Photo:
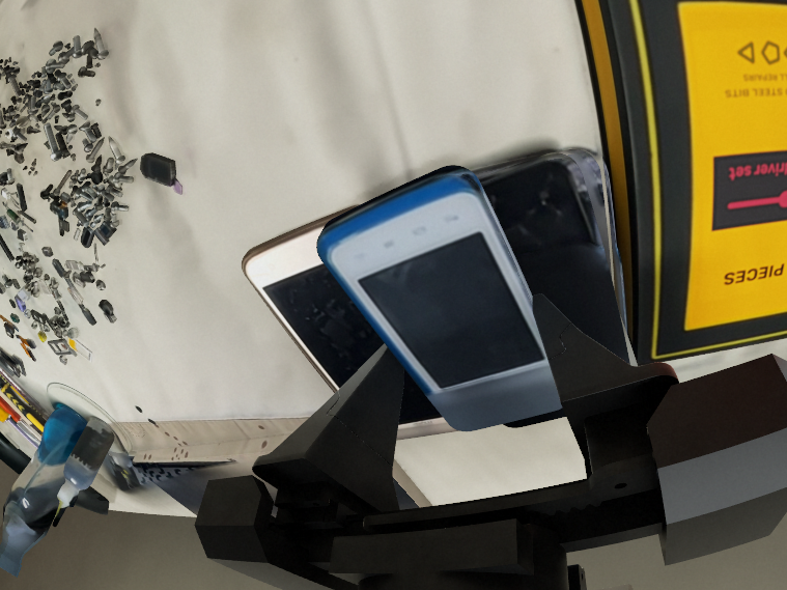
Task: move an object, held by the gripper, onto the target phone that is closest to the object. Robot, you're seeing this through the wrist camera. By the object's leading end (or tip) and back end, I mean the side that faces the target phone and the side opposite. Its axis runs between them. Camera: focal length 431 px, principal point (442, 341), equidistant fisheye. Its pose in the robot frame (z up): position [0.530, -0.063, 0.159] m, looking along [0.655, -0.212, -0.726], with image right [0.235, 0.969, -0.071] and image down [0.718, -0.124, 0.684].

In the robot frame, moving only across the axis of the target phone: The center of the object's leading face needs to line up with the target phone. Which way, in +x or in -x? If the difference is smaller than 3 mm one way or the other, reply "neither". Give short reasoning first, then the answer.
Move right ≈ 30.7 mm, along [0.12, 0.99, 0.00]
Move away from the camera ≈ 11.9 mm, along [0.99, -0.12, 0.00]
x: 30.7 × 0.12 + 11.9 × 0.99 = 15.5 mm
Final answer: +x

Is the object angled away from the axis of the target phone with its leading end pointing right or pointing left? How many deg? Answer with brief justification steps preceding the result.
Leading end at (461, 319)
10 mm back along its center line: (461, 335)
If it were straight, that would be at (460, 335)
The difference has a component of 0.2 px right
At about 2.53 px/mm, that's 0.2 / 2.53 = 0.1 mm
Its back end leans asin(0.1 / 10) = 1° that way, so its leading end points left
Final answer: Left, 1°

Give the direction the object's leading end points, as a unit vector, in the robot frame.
[-0.01, -0.01, -1.00]

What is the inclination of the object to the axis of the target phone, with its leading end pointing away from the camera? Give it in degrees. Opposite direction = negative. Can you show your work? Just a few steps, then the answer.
Leading end at (461, 319)
10 mm back along its center line: (461, 335)
If it were straight, that would be at (460, 335)
The difference has a component of 0.1 px away from the camera
At about 1.89 px/mm, that's 0.1 / 1.89 = 0.1 mm
Its back end leans asin(0.1 / 10) = 1° that way, so its leading end points towards the camera
Final answer: -1

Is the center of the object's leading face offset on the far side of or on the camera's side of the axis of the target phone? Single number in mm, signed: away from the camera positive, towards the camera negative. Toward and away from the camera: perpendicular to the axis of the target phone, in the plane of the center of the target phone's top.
-11.9

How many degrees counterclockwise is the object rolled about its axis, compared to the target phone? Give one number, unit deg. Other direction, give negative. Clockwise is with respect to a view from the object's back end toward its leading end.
1

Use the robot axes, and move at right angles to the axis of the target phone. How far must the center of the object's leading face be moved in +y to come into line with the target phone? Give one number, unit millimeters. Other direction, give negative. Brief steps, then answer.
Move right ≈ 30.7 mm, along [0.12, 0.99, 0.00]
Move away from the camera ≈ 11.9 mm, along [0.99, -0.12, 0.00]
y: 30.7 × 0.99 + 11.9 × -0.12 = 29.0 mm
Final answer: 29.0

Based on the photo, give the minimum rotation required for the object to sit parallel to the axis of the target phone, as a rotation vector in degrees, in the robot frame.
[0, 0, 0]

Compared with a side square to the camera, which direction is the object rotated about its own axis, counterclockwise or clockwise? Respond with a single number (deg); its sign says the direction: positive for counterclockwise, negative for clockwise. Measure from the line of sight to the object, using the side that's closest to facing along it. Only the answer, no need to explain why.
26

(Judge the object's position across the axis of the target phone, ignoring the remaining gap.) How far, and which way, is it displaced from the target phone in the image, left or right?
30.7 mm left

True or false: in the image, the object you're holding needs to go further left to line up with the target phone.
False
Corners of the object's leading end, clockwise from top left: (314, 226), (467, 155), (571, 389), (457, 419)
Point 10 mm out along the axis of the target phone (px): (536, 343)
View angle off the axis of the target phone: 42°
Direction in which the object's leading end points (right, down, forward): [0.06, -0.69, 0.72]
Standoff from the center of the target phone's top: 6.1 mm
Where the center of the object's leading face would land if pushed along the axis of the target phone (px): (462, 309)
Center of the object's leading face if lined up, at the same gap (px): (535, 337)
